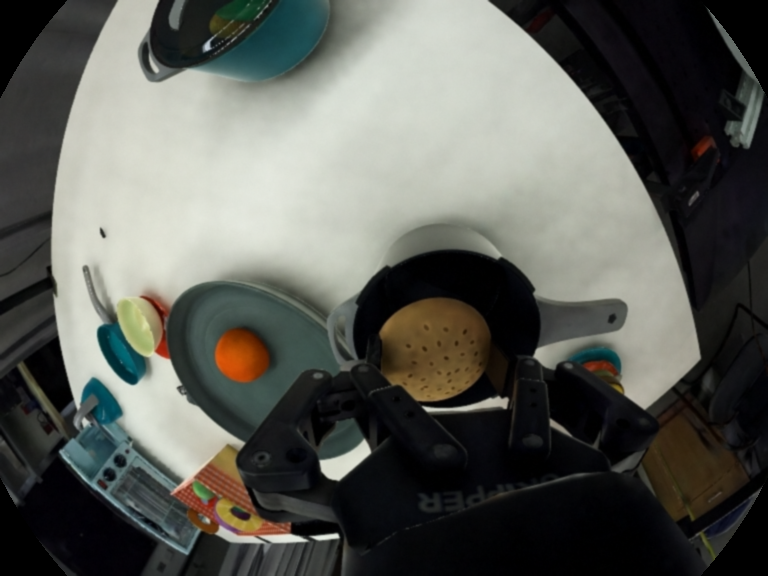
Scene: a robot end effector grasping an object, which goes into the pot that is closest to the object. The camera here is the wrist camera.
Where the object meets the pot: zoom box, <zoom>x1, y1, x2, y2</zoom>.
<zoom>280, 200, 600, 520</zoom>
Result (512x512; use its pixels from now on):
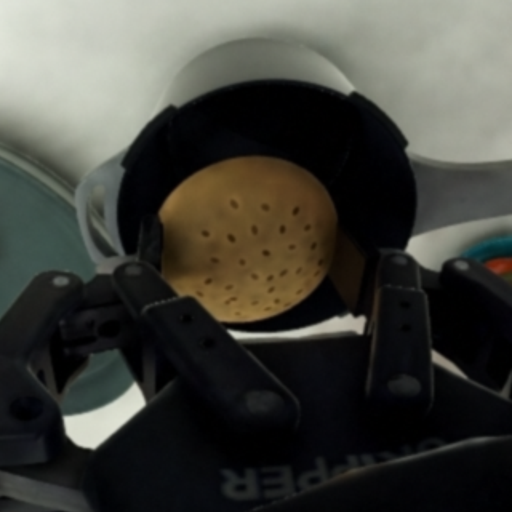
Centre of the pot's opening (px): (269, 228)
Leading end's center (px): (244, 238)
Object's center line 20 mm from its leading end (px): (251, 274)
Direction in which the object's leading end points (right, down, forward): [0.03, -0.42, 0.91]
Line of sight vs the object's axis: 38°
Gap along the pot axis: 4.0 mm
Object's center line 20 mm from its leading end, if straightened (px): (245, 273)
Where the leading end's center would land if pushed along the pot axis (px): (244, 231)
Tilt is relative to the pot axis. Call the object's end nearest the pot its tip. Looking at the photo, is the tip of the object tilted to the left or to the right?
To the left.
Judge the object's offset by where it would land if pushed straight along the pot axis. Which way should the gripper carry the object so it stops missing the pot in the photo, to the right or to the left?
It should carry it to the right.
